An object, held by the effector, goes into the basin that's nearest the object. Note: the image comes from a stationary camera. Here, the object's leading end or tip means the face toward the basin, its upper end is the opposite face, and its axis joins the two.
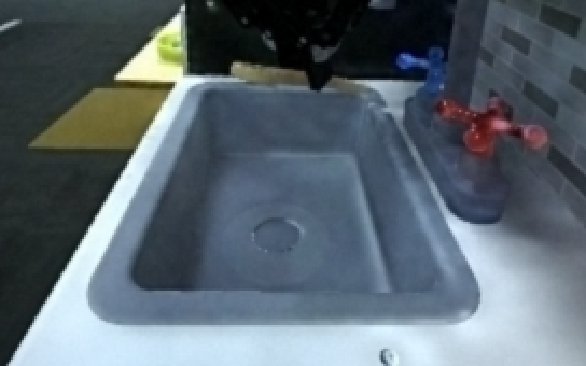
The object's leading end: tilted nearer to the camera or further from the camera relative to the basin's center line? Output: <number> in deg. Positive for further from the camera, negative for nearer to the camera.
-18
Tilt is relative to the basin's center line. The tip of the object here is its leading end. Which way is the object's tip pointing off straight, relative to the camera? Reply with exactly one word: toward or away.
toward
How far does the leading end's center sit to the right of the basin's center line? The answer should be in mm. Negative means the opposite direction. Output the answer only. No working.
15.8
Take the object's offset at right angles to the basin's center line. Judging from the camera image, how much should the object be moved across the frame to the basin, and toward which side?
15.8 mm toward the left
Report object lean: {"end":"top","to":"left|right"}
{"end":"top","to":"right"}
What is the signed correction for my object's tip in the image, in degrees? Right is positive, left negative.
11°
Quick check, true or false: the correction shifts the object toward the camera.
True
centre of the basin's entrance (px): (286, 154)
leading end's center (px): (311, 84)
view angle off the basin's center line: 57°
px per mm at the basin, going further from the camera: 0.8
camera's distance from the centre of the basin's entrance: 31.1 cm
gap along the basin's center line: 46.8 mm
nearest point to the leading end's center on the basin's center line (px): (288, 95)
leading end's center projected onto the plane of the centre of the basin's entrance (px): (308, 140)
